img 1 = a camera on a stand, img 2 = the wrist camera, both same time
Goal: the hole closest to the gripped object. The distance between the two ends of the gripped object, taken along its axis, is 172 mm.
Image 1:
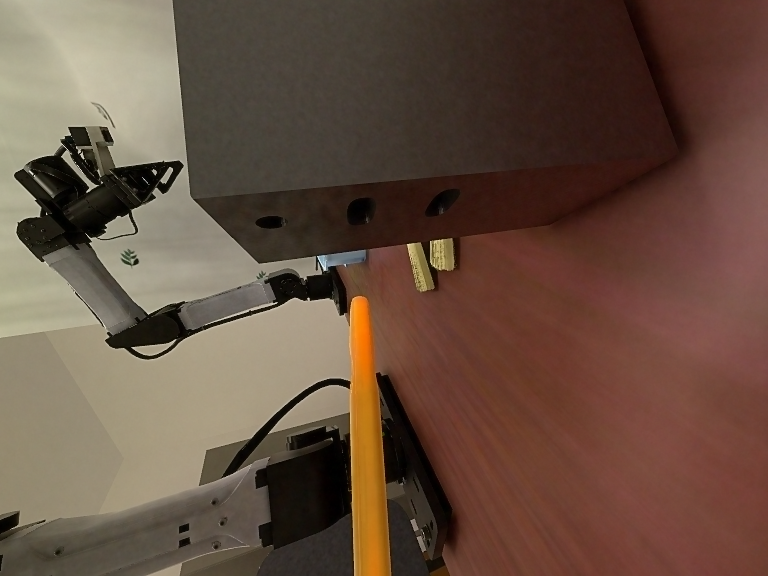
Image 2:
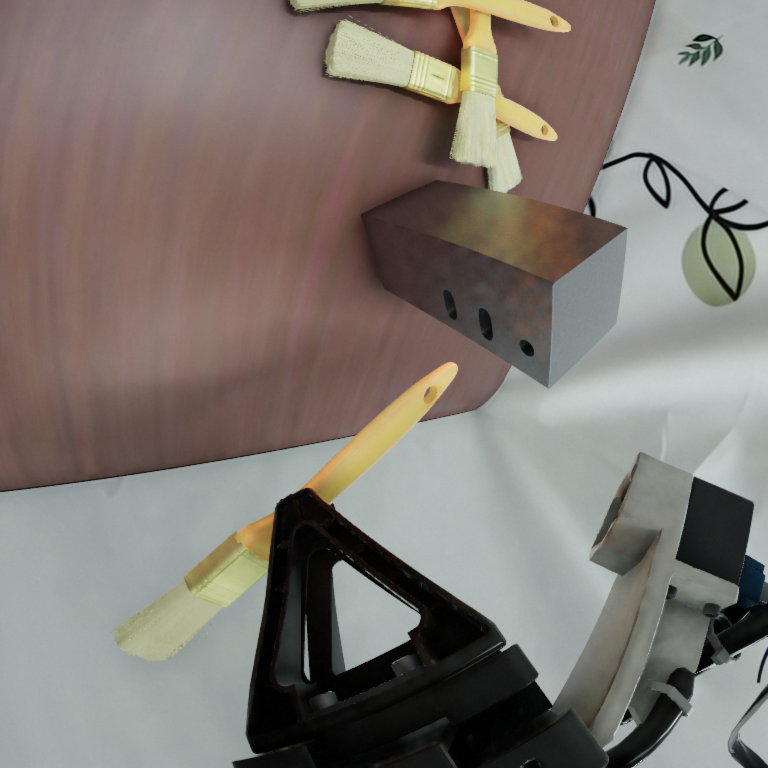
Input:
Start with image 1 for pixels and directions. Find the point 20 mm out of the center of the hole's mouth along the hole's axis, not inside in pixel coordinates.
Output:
(374, 285)
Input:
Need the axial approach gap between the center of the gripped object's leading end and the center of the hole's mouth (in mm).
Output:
22.8 mm
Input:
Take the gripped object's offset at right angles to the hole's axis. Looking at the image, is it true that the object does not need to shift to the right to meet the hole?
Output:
No
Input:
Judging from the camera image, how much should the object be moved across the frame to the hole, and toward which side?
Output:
4.2 mm toward the right
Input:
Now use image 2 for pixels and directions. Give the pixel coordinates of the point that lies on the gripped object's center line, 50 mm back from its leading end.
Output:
(364, 450)
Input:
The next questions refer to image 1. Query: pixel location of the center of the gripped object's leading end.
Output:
(359, 296)
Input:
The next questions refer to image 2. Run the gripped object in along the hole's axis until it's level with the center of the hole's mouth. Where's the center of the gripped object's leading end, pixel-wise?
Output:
(494, 336)
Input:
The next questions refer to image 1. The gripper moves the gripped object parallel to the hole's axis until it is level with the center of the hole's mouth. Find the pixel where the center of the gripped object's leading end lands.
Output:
(343, 208)
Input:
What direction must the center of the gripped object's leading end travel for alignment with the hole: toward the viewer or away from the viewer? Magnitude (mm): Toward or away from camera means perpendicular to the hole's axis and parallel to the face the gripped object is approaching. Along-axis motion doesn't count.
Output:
away, 4.5 mm
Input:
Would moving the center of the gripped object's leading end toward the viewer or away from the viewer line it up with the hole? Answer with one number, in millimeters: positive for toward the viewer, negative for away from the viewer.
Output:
-4.5
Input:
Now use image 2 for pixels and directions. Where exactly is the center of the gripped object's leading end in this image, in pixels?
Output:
(455, 365)
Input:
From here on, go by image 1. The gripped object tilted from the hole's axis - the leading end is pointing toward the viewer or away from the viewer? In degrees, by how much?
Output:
away, 3 degrees
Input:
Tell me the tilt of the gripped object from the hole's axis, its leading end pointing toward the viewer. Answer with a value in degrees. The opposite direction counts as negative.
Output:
-3
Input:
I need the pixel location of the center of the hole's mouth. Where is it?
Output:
(361, 212)
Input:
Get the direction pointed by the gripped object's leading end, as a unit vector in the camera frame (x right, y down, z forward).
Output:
[-0.06, -0.98, 0.20]
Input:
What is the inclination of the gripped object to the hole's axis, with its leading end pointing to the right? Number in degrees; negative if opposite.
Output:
7
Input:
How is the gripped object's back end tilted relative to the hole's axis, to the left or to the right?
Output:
left
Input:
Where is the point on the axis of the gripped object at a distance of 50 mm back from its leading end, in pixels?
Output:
(370, 535)
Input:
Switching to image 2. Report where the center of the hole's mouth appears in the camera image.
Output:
(485, 324)
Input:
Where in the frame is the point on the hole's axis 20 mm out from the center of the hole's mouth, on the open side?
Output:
(451, 349)
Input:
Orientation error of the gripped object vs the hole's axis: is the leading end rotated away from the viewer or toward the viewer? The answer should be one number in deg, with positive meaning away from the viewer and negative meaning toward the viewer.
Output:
4
